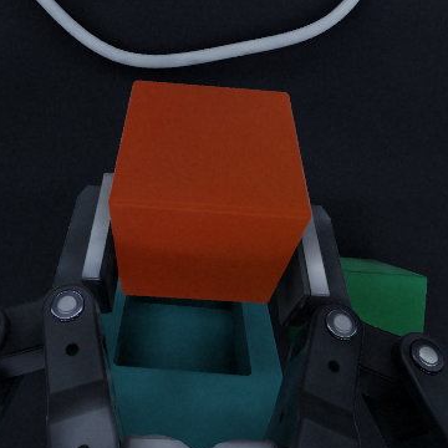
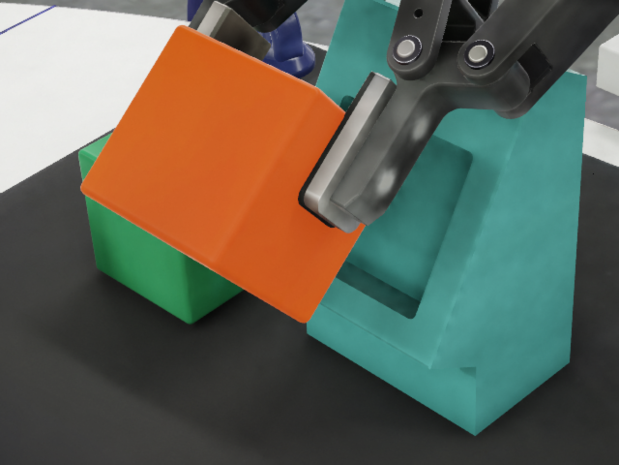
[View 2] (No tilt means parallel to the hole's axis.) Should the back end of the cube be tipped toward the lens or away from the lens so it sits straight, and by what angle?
Away from the lens, 9°
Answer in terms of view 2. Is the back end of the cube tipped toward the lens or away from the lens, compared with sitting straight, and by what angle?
Toward the lens, 9°
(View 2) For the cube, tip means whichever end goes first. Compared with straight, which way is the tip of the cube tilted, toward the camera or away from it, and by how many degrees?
Away from the camera, 9°
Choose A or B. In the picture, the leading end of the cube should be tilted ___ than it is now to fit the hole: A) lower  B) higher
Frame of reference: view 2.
B
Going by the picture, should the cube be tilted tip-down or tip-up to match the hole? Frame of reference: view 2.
tip-up
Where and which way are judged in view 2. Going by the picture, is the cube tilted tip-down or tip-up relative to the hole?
tip-down
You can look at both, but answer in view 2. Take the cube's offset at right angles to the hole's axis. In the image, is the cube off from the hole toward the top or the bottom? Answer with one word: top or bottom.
bottom
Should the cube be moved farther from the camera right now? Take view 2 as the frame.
No
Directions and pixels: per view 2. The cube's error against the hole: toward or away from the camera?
Away
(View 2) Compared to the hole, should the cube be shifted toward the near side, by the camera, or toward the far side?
Toward the near side, 1 mm.
